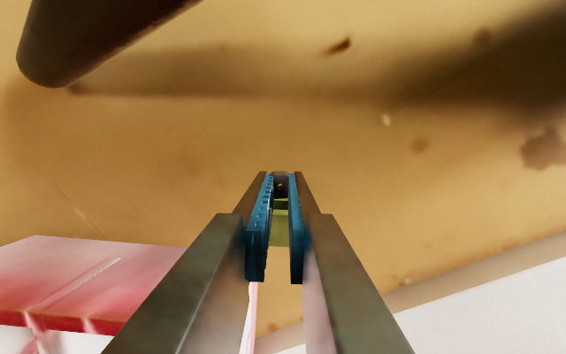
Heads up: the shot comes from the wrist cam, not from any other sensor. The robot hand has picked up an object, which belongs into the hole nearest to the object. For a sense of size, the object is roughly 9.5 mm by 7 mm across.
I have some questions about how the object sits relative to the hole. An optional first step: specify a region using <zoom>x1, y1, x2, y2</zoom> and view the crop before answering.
<zoom>230, 150, 330, 250</zoom>
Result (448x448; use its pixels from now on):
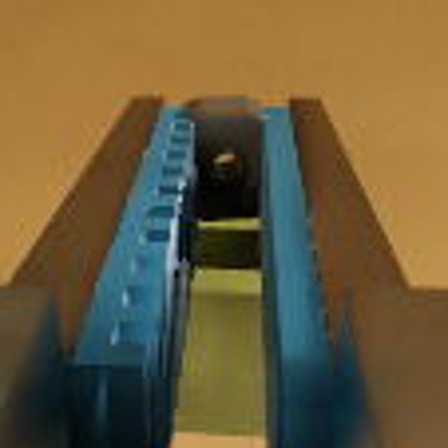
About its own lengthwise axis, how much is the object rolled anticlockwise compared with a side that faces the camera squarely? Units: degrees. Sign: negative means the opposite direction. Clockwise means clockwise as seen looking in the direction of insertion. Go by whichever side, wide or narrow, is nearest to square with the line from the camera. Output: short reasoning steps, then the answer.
Across its leading end, its midline runs from [185, 210] to [264, 206]
Square to the camera, that would run from [185, 208] to [265, 208]
So it's rolled about 7° anticlockwise
Answer: 7
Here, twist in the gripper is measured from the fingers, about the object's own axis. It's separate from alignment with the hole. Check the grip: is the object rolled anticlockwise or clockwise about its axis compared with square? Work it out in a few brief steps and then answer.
Across its leading end, its midline runs from [185, 210] to [264, 206]
Square in the fingers, that would run from [185, 208] to [265, 209]
So it's rolled about 8° anticlockwise
Answer: Anticlockwise
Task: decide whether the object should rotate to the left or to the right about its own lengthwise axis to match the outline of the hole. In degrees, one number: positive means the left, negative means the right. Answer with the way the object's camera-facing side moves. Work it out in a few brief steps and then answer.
Across its leading end, its midline runs from [185, 210] to [264, 206]
Matched to the hole, that would run from [185, 207] to [265, 209]
So it's rolled about 10° to the right
Answer: 10
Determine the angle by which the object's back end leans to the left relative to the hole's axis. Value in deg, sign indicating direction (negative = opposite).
1
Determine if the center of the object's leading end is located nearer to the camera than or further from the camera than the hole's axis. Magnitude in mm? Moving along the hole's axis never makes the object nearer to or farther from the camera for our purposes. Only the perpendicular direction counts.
Nearer, 6.6 mm
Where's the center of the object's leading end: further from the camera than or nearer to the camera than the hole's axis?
Nearer
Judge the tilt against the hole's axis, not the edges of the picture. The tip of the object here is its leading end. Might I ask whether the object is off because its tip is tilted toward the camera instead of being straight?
Yes
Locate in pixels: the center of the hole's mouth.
[222, 247]
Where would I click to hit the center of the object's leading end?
[225, 208]
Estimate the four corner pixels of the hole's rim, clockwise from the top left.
[185, 225], [263, 229], [262, 271], [178, 267]
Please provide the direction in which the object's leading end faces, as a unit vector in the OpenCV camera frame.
[0.00, 0.94, 0.33]
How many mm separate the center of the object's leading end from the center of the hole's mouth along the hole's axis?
11.8 mm
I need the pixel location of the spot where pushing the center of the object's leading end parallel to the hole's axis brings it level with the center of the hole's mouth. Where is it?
[223, 284]
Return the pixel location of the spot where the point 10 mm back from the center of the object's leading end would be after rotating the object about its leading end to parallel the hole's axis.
[226, 135]
